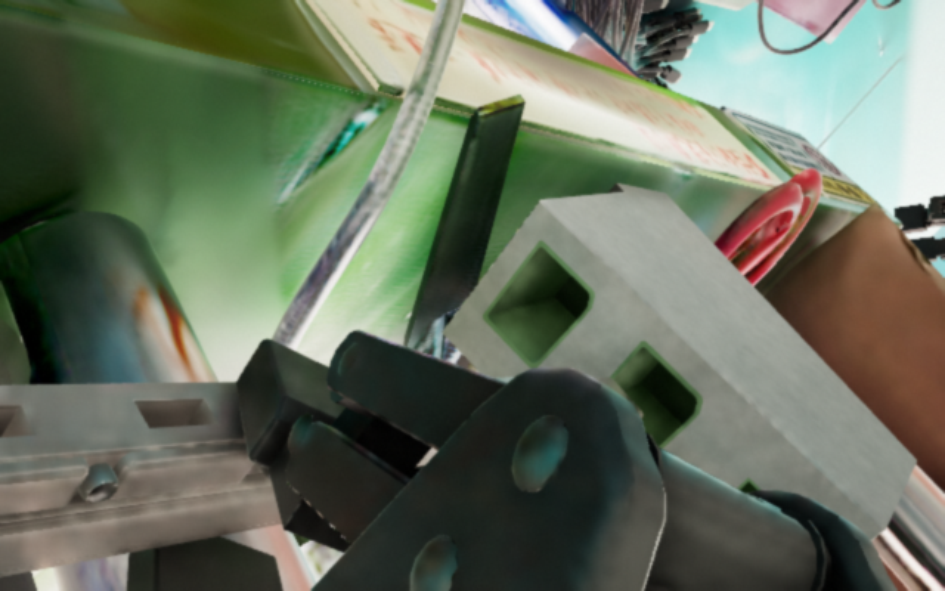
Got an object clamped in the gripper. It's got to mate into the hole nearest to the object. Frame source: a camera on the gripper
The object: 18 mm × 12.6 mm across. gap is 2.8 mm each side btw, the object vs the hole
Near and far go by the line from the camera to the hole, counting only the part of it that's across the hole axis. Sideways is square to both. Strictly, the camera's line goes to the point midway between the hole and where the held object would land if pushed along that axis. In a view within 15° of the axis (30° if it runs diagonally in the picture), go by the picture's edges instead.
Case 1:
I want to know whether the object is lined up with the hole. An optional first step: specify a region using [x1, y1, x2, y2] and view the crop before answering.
[460, 300, 740, 580]
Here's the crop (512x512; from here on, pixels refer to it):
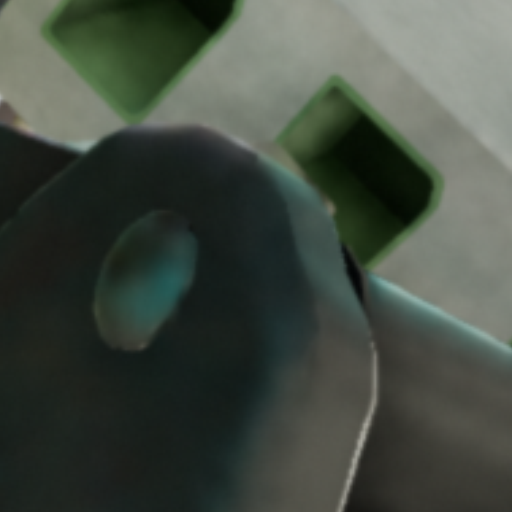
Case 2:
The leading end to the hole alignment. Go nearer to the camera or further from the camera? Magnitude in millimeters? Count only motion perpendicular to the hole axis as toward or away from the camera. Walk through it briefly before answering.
Leading end at (261, 223), hole at (328, 200)
Gap along the axis ≈ 8.6 mm
Pushed straight in, it lands at (289, 206)
Its miss has a component of 36.4 px further from the camera
Scale that way ≈ 7.15 px/mm
Offset = 36.4 / 7.15 = 5.1 mm
=> 5.1 mm nearer
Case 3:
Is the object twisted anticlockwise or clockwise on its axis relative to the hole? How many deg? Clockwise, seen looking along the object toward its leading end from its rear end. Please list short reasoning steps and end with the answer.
Across its leading end, its midline runs from (230, 187) to (294, 260)
Matched to the hole, that would run from (230, 187) to (293, 260)
So it's rolled about 1° anticlockwise
=> 1 deg anticlockwise
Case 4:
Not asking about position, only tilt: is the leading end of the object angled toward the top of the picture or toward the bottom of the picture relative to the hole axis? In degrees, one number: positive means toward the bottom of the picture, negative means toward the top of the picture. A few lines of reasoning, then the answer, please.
Leading end at (261, 223)
10 mm back along its center line: (223, 227)
If it were straight, that would be at (226, 244)
The difference has a component of 15.8 px toward the top of the picture
At about 8.66 px/mm, that's 15.8 / 8.66 = 1.8 mm
Its rear end leans asin(1.8 / 10) = 10° that way, so its leading end points toward the bottom of the picture
=> 10
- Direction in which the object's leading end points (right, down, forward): [0.56, 0.06, 0.83]
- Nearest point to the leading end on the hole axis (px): (301, 217)
